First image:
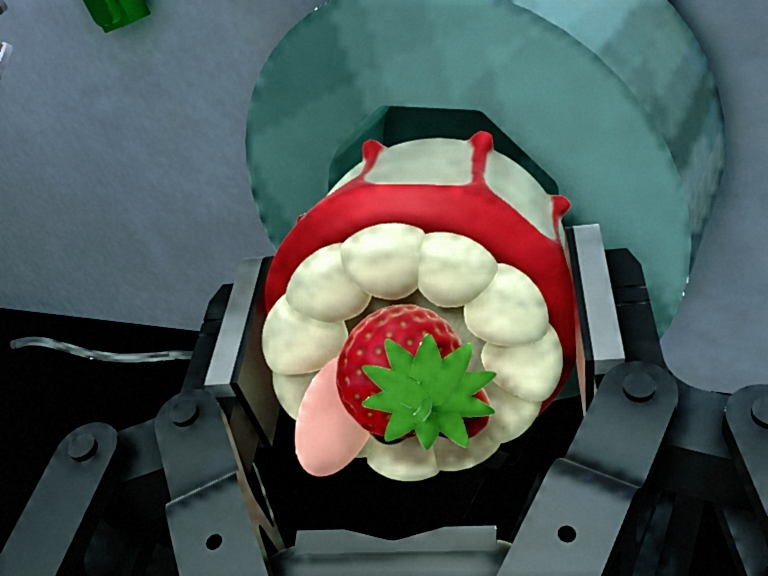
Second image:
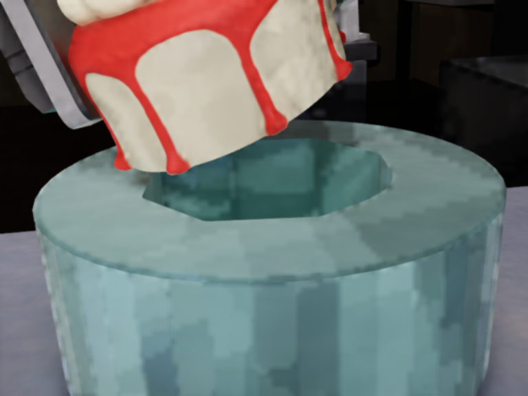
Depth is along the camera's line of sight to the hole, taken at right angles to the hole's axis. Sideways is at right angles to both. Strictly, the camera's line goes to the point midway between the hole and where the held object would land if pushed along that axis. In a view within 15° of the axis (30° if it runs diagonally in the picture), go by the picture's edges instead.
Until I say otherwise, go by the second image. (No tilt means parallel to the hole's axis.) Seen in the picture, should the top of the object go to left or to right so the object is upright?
right

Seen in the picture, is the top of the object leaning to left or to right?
left

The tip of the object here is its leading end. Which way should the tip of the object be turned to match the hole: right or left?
Left

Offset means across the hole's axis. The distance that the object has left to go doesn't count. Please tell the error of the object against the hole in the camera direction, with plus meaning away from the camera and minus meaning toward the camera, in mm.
-1.6 mm

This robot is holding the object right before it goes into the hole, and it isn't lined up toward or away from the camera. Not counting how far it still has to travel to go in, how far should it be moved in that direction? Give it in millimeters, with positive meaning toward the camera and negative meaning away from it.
-1.6 mm

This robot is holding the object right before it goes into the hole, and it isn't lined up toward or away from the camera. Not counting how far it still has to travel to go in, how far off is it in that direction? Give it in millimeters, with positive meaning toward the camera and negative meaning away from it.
+1.6 mm

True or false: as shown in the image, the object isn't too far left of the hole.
False

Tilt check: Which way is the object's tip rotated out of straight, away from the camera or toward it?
The tip is rotated 8° away from the camera.
